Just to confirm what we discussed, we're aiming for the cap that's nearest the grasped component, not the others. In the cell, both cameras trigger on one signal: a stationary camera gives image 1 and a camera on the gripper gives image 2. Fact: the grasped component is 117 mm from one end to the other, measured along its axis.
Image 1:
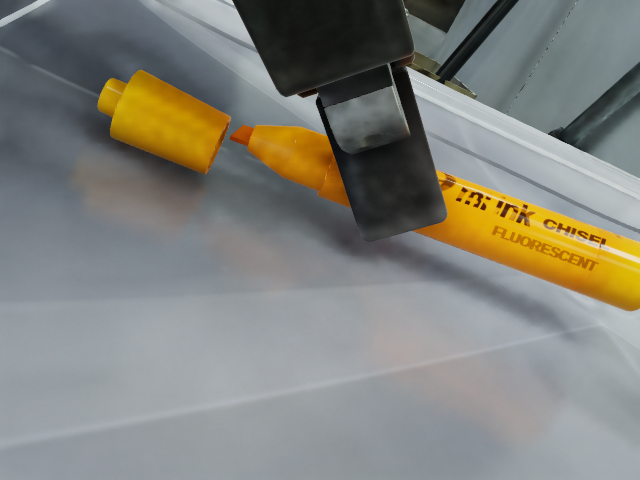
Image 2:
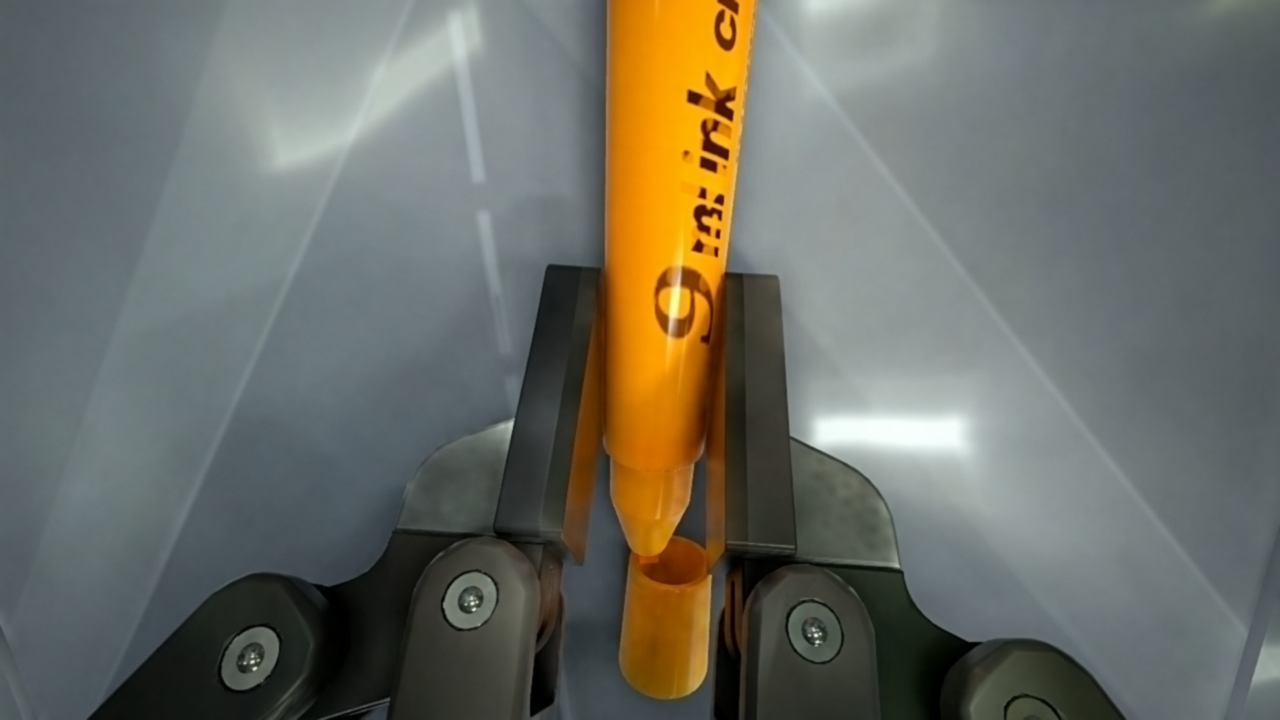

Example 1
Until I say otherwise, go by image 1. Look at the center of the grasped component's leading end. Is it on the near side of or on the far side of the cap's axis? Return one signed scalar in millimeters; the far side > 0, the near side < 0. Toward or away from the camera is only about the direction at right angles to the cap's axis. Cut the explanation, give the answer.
3

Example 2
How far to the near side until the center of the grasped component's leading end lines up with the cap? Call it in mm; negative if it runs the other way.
3
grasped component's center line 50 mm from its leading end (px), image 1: (413, 198)
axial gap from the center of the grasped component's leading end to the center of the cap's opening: 2 mm
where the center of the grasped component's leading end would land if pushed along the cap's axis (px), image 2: (647, 570)
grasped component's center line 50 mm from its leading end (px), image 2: (665, 305)
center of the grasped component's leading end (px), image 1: (232, 132)
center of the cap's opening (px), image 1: (218, 146)
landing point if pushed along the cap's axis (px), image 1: (226, 129)
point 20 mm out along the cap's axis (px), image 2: (677, 467)
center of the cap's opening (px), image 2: (670, 559)

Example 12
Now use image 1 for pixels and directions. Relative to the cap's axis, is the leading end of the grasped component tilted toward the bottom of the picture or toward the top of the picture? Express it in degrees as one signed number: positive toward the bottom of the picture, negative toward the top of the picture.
5

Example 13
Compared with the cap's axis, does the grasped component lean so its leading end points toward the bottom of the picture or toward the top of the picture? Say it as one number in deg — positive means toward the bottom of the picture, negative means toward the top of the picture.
5
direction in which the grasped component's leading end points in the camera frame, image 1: [-0.94, -0.33, -0.08]
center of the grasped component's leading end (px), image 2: (648, 563)
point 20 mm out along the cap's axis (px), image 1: (290, 179)

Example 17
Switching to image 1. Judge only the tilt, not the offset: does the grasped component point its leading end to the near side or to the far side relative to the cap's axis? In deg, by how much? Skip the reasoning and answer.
far side, 2 deg

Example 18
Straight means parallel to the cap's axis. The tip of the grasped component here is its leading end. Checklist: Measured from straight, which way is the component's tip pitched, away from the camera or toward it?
The tip is pitched 2° away from the camera.
